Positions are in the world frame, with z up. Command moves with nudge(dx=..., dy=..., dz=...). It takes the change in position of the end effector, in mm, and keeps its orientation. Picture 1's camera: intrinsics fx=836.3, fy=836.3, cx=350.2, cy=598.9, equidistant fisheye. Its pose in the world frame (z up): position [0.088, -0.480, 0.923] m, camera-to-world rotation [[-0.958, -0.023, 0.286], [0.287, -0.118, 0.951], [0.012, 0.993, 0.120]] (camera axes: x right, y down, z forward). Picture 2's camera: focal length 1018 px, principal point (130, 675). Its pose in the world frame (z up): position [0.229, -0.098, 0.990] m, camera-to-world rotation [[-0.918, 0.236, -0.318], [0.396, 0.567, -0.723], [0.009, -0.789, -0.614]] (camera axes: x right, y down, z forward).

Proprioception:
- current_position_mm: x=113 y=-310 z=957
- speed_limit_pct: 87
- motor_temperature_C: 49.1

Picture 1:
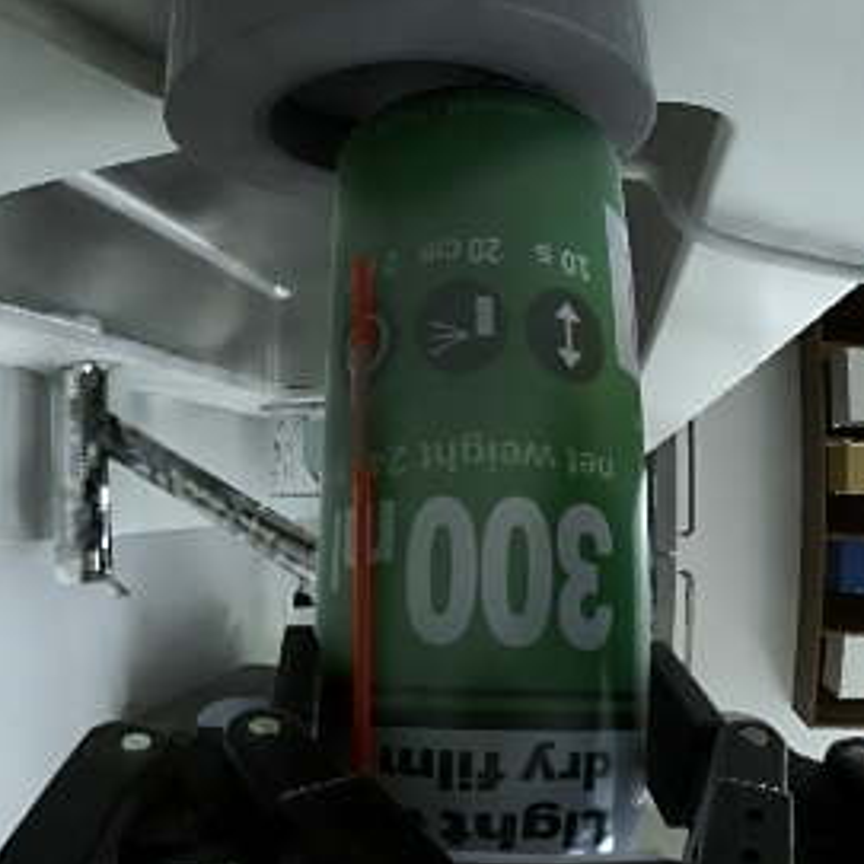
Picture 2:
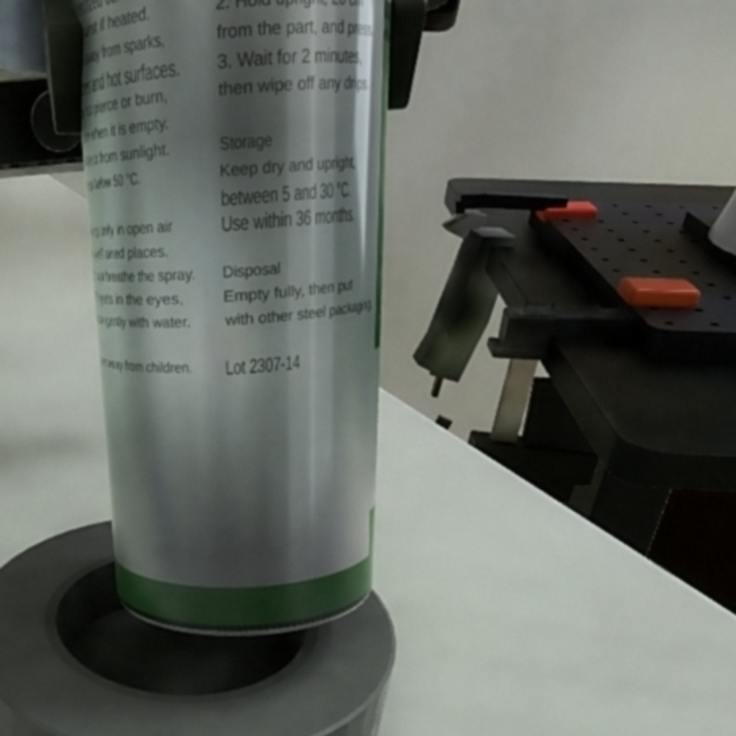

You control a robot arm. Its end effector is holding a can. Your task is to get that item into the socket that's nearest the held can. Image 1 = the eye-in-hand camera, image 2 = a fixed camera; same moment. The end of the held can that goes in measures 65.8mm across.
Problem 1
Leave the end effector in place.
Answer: nudge(dx=0, dy=0, dz=0)

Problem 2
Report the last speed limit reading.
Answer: 87%
